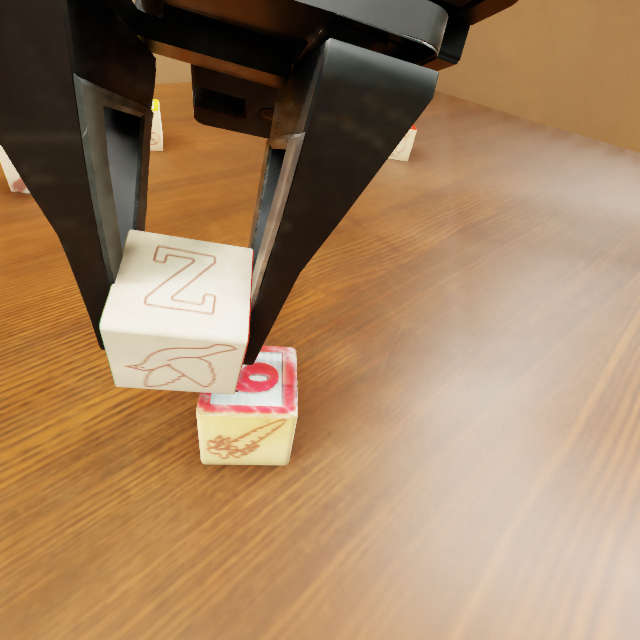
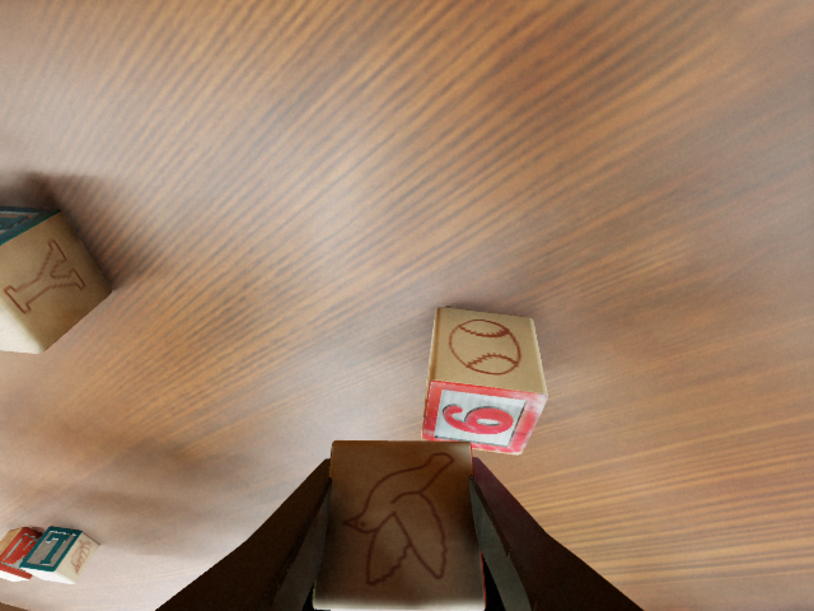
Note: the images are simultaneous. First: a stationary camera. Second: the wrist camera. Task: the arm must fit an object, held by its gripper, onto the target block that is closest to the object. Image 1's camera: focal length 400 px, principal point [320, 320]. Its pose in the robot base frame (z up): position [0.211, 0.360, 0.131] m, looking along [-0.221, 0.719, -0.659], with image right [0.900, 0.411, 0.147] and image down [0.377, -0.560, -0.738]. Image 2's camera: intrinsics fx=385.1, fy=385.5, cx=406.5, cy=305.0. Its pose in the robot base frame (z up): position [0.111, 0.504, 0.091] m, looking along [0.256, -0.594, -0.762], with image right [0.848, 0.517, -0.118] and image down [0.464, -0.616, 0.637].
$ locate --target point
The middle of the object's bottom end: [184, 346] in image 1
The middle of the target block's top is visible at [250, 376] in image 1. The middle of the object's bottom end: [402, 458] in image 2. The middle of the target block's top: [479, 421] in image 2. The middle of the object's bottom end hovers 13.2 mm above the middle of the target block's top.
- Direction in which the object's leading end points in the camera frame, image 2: [0.01, -0.79, 0.61]
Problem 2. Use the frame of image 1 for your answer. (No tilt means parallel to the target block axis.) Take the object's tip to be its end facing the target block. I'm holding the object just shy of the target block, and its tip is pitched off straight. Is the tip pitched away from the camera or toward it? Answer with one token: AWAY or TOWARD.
AWAY
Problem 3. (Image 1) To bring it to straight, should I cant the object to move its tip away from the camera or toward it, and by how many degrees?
Tip toward the camera, 13°
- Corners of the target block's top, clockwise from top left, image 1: [208, 341], [296, 346], [298, 417], [194, 414]
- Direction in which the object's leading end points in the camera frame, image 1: [-0.27, 0.57, 0.77]
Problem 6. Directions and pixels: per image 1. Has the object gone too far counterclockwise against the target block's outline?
Yes
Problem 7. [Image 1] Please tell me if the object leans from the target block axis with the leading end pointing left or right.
Left
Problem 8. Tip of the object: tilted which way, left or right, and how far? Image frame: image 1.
5° to the left
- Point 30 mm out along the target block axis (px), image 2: [482, 543]
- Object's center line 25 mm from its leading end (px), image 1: [186, 292]
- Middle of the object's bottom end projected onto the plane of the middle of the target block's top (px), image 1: [187, 375]
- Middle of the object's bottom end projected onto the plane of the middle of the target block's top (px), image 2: [408, 413]
